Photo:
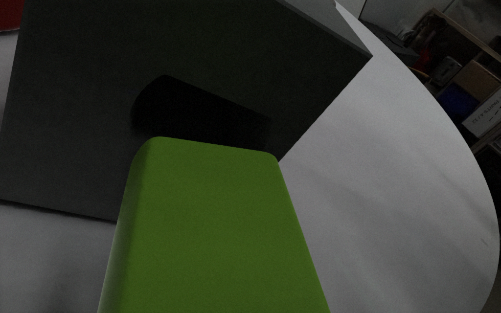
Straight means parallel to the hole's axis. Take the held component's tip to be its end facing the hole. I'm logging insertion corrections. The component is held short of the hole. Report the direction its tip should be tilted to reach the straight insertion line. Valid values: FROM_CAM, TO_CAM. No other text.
TO_CAM
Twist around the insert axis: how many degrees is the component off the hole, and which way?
14°, counterclockwise
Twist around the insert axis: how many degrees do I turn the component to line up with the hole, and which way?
14°, clockwise
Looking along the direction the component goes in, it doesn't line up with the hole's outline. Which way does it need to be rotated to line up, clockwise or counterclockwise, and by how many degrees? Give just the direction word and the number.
clockwise 14
